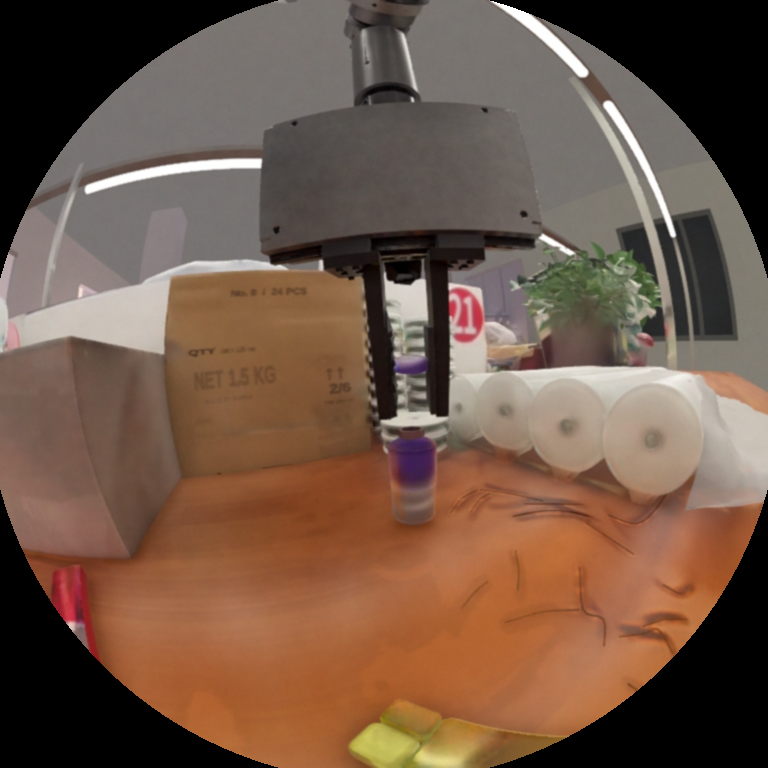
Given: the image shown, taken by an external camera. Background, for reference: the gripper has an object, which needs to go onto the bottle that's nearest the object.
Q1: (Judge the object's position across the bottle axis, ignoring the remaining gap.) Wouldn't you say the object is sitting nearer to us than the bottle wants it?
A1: No
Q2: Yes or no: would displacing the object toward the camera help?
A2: Yes
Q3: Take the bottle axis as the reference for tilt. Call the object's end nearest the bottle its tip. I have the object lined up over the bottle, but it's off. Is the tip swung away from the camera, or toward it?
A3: Away from the camera.
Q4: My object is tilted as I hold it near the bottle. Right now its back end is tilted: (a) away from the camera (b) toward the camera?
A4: b
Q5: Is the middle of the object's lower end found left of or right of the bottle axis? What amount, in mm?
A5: right, 2 mm
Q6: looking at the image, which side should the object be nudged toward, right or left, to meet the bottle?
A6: left
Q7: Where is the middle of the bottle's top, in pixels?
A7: [411, 428]
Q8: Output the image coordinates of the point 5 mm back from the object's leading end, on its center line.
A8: [410, 361]
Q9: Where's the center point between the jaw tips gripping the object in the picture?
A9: [412, 407]
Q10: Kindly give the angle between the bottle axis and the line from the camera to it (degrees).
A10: 76°
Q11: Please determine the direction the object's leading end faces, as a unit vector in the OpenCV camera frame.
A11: [0.08, 0.95, 0.30]
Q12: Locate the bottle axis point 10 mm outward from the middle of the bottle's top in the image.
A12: [410, 409]
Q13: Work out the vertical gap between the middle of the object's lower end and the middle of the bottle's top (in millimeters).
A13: 30 mm
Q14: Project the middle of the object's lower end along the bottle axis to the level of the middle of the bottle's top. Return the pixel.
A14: [414, 425]
